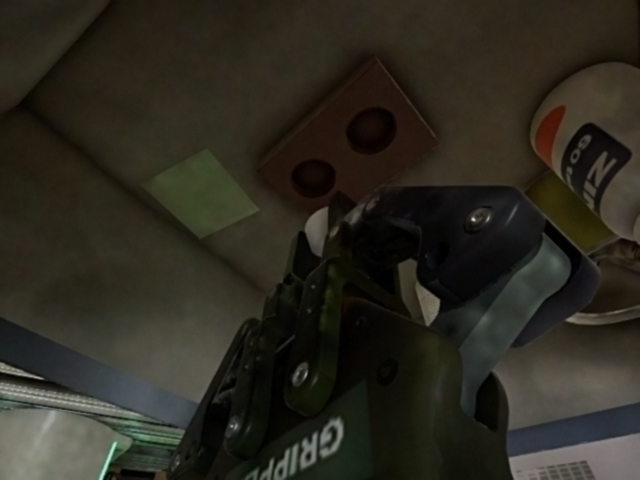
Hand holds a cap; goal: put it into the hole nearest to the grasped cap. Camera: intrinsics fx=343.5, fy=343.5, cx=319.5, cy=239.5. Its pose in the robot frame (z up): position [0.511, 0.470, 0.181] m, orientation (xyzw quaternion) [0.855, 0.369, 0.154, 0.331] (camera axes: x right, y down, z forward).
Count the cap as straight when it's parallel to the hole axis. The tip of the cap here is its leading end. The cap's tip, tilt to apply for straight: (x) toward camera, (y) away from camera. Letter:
y
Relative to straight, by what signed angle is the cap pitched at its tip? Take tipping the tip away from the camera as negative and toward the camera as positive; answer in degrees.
+6°
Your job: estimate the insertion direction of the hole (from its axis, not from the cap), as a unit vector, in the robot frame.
[0.00, 0.00, -1.00]
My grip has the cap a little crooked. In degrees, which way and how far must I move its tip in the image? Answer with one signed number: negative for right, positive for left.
-14°
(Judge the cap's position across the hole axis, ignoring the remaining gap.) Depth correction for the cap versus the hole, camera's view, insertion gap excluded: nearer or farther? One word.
nearer
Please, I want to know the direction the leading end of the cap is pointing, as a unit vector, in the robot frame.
[-0.24, -0.12, -0.96]
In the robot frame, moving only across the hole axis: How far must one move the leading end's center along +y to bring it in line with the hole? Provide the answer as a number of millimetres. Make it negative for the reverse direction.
-3.6
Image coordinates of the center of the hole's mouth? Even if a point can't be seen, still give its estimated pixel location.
(313, 179)
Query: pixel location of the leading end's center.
(328, 223)
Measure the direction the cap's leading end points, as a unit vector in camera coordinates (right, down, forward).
[-0.27, -0.72, 0.64]
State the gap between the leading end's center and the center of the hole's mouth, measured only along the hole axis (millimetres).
35.5
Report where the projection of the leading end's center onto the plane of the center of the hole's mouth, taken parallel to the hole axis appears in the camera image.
(326, 183)
